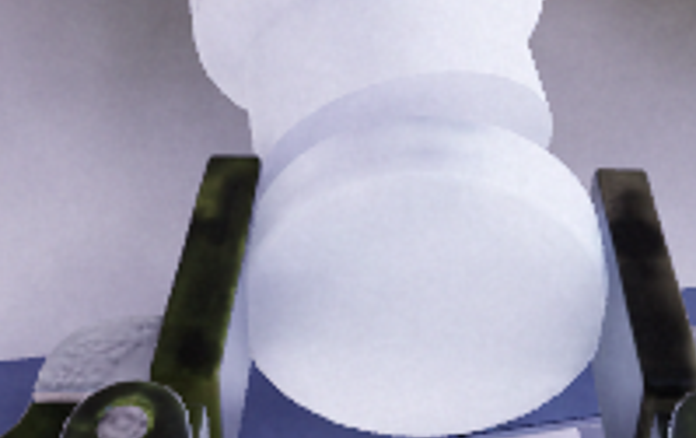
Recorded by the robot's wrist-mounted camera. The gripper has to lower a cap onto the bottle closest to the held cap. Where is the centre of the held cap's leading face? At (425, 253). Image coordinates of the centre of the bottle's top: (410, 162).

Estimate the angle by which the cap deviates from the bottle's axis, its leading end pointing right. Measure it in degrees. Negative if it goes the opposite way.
10
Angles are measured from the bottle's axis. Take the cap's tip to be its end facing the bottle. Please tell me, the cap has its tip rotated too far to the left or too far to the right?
Too far to the right.
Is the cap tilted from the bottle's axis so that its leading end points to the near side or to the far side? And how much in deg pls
Far side, 20°
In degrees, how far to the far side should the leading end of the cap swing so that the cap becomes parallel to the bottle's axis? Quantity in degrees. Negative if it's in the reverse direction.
-20
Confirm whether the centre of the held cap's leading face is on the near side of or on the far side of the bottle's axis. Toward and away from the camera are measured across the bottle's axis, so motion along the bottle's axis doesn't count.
Far side
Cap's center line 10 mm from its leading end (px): (425, 311)
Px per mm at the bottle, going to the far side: 3.7
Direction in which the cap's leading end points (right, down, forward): [-0.04, -0.52, 0.85]
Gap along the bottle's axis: 11.5 mm
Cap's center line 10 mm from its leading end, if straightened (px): (442, 323)
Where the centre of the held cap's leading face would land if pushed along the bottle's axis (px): (407, 180)
